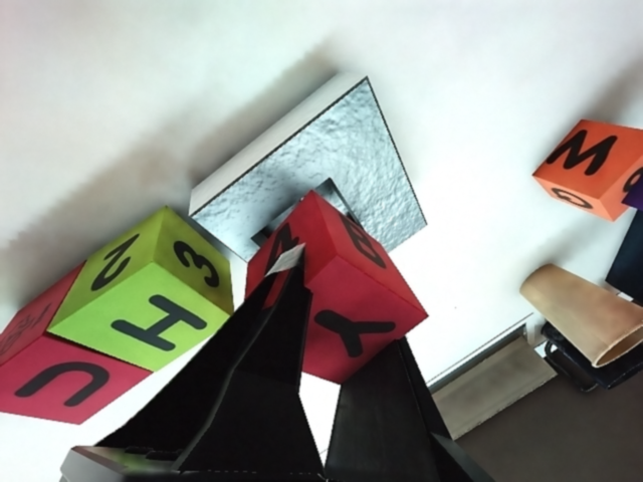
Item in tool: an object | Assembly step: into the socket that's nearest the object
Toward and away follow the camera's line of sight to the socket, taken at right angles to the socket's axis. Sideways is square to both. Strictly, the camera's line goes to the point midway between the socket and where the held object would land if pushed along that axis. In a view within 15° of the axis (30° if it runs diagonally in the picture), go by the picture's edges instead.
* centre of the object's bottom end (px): (316, 252)
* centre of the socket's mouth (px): (315, 238)
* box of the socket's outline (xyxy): [249, 176, 370, 287]
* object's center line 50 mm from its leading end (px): (338, 330)
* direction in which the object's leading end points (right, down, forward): [-0.18, -0.53, 0.83]
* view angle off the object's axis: 36°
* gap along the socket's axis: 11.9 mm
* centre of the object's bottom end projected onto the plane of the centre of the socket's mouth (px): (309, 240)
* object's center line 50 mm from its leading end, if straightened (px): (357, 330)
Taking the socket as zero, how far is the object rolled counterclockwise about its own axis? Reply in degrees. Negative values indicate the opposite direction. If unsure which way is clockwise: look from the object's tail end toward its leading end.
15
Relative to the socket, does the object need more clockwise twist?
Yes.
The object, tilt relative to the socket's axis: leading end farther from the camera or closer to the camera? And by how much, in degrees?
farther, 6°
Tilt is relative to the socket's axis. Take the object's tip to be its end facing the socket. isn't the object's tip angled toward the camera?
no
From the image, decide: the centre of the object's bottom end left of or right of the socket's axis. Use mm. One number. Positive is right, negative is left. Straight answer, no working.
-3.5
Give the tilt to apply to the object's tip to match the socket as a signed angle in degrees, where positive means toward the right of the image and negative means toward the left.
-7°
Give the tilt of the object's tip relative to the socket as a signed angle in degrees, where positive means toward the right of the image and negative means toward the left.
+7°
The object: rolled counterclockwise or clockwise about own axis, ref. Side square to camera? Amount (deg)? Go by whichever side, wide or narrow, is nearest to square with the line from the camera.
counterclockwise, 35°
